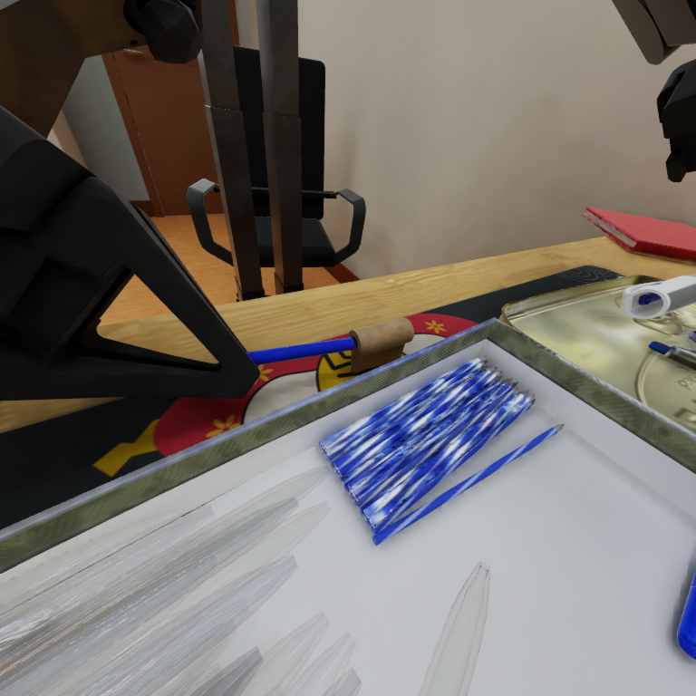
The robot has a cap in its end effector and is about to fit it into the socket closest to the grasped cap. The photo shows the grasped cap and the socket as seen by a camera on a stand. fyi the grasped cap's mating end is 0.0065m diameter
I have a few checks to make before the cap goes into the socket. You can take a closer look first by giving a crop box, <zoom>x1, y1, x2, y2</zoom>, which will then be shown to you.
<zoom>300, 310, 400, 410</zoom>
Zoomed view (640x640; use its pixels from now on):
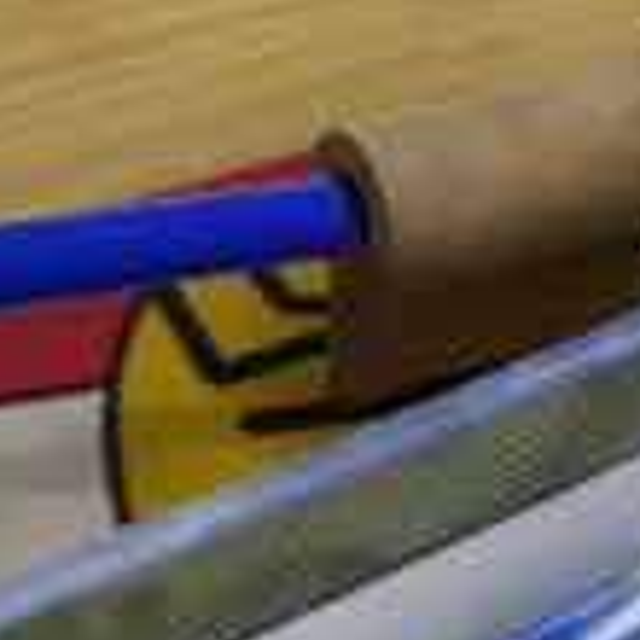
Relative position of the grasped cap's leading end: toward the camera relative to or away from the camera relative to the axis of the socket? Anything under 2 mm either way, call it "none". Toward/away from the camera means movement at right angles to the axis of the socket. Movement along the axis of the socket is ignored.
toward
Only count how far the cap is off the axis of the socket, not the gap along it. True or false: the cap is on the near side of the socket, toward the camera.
True
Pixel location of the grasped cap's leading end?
(334, 216)
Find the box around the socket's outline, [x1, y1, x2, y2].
[326, 169, 373, 262]
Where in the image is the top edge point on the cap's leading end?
(327, 176)
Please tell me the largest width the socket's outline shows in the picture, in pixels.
94 px
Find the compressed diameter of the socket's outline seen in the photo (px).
41 px
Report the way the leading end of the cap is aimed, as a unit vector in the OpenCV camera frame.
[0.90, -0.14, 0.42]
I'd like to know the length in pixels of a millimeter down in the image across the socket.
11.9
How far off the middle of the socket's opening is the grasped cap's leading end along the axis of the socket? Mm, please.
3.3 mm
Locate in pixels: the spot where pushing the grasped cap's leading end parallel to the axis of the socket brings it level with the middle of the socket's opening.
(368, 207)
